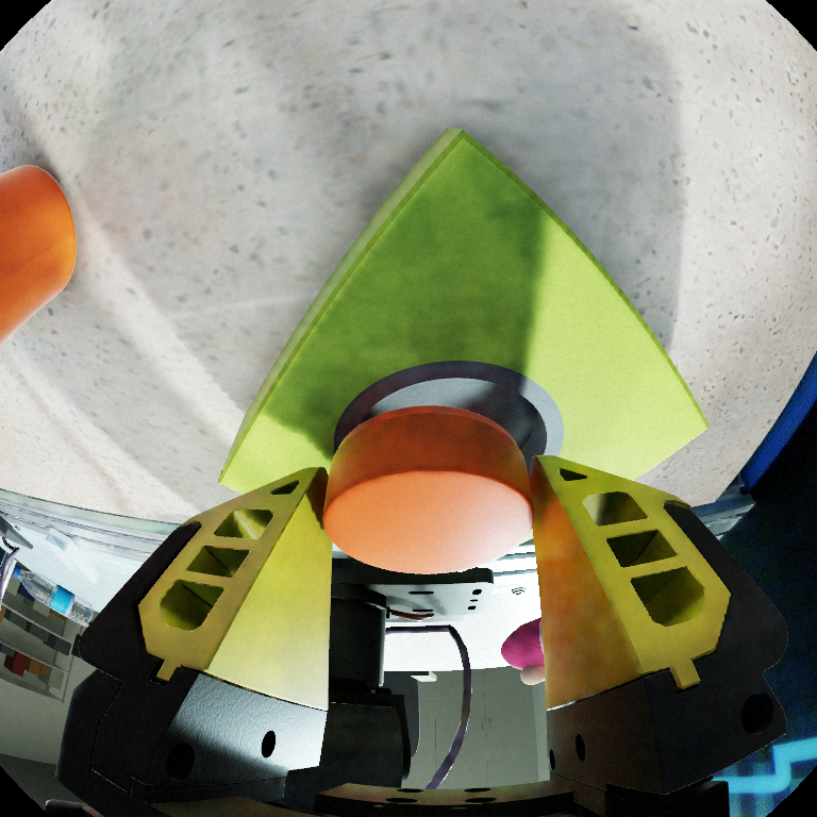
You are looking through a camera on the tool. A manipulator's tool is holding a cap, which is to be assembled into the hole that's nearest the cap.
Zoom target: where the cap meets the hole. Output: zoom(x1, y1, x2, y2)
zoom(210, 230, 610, 630)
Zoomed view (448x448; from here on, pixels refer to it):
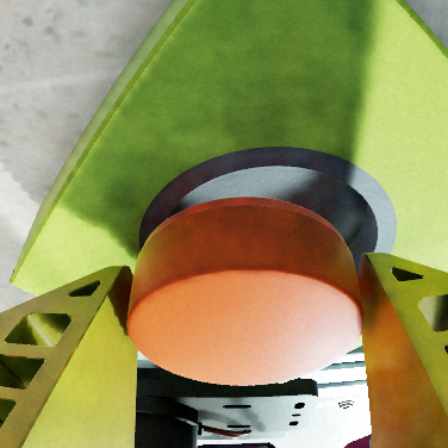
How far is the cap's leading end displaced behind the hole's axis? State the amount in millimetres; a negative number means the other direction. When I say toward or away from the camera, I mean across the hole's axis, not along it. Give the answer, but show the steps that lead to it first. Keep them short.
Leading end at (244, 274), hole at (269, 253)
Gap along the axis ≈ 3.0 mm
Pushed straight in, it lands at (244, 264)
Its miss has a component of 9.9 px away from the viewer
Scale that way ≈ 2.61 px/mm
Offset = 9.9 / 2.61 = 3.8 mm
Answer: +3.8
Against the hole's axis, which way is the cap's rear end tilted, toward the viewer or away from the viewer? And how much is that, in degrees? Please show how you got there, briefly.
Leading end at (244, 274)
10 mm back along its center line: (245, 309)
If it were straight, that would be at (245, 310)
The difference has a component of 0.4 px toward the viewer
At about 2.35 px/mm, that's 0.4 / 2.35 = 0.2 mm
Its rear end leans asin(0.2 / 10) = 1° that way, so its leading end points away from the viewer
Answer: toward, 1°
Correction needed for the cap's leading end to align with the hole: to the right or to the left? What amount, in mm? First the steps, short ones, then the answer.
Leading end at (244, 274), hole at (269, 253)
Gap along the axis ≈ 3.0 mm
Pushed straight in, it lands at (244, 264)
Its miss has a component of 25.9 px to the left
Scale that way ≈ 4.19 px/mm
Offset = 25.9 / 4.19 = 6.2 mm
Answer: right, 6.2 mm
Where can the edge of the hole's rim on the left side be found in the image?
(161, 258)
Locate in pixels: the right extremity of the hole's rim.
(376, 245)
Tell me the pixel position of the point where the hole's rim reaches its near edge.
(267, 166)
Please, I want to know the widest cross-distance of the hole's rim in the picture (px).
219 px
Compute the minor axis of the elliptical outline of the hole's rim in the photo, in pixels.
144 px
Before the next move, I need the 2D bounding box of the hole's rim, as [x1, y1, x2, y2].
[158, 166, 377, 310]
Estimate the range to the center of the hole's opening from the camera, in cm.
9.9 cm
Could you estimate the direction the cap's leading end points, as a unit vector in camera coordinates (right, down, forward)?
[0.02, -0.67, 0.74]
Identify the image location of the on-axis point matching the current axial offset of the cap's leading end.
(270, 263)
